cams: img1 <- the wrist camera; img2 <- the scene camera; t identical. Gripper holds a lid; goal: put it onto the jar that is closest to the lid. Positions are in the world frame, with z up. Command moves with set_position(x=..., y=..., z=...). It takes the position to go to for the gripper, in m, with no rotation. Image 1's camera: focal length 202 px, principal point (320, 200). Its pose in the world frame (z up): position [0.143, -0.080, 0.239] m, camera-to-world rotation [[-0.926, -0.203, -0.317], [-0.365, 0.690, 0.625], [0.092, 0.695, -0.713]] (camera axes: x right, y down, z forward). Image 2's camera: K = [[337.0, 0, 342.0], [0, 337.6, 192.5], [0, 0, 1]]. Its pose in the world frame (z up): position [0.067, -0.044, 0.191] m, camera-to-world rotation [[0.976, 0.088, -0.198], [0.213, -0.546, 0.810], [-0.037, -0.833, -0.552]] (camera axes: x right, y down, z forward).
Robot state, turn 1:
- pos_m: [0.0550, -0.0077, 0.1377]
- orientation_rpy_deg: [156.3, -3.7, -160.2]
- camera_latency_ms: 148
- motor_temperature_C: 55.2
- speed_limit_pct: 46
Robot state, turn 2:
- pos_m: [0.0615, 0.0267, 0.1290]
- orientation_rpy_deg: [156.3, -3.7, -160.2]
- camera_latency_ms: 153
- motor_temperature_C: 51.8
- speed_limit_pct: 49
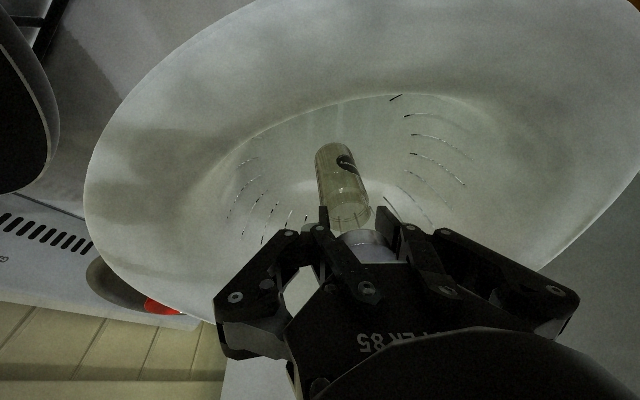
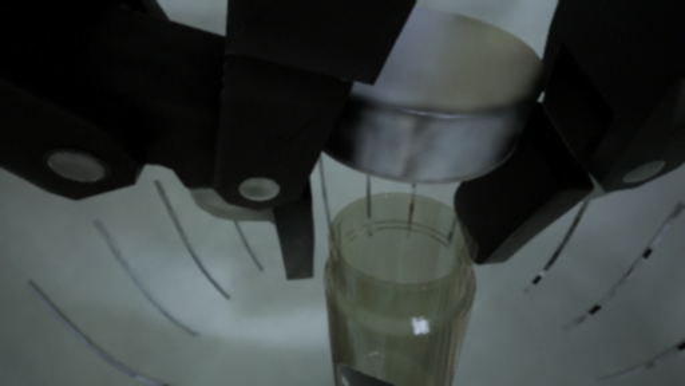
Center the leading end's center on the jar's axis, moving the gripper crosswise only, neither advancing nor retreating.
set_position(x=0.0623, y=0.0275, z=0.1290)
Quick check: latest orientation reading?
[156.3, -3.7, -160.2]
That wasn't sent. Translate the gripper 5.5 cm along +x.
set_position(x=0.1165, y=0.0267, z=0.1290)
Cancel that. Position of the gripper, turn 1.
[0.0550, -0.0077, 0.1377]
